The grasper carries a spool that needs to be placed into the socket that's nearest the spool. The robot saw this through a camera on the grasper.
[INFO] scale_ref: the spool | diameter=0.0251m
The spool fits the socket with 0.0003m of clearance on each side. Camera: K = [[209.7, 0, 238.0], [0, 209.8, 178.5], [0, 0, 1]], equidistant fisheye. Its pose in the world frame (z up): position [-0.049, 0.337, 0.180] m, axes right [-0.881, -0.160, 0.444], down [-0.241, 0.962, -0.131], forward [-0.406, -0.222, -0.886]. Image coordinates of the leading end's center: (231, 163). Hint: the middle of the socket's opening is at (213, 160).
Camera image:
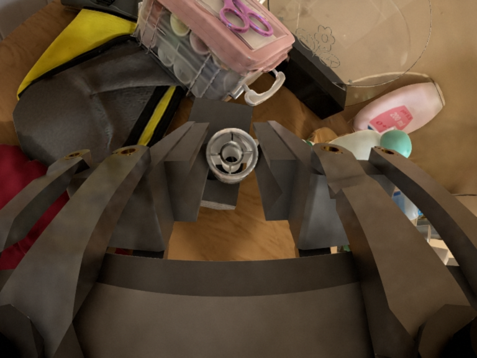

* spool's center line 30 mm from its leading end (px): (231, 154)
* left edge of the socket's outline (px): (193, 161)
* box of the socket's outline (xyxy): [193, 141, 233, 180]
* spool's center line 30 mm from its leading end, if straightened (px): (232, 145)
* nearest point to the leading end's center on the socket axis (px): (213, 158)

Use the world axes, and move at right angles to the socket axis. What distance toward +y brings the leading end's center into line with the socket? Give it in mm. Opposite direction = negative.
-1.5

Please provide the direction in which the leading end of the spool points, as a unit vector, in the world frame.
[-0.38, -0.15, -0.91]

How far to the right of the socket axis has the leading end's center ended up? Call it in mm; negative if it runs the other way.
10.9

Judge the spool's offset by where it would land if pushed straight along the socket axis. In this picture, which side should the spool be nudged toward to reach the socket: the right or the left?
It should be nudged toward the left.

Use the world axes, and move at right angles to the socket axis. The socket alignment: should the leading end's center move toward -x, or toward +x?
+x

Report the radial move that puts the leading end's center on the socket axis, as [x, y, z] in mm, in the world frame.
[10.6, -1.5, -4.6]

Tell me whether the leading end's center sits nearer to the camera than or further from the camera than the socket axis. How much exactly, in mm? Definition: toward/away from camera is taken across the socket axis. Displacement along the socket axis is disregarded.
nearer, 4.3 mm

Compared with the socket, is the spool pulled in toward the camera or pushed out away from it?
Pulled in

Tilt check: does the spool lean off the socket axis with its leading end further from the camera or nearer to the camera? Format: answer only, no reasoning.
further

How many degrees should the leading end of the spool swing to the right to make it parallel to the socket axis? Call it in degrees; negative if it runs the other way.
-1.4
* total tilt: 8.5°
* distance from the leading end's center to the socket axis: 11.7 mm
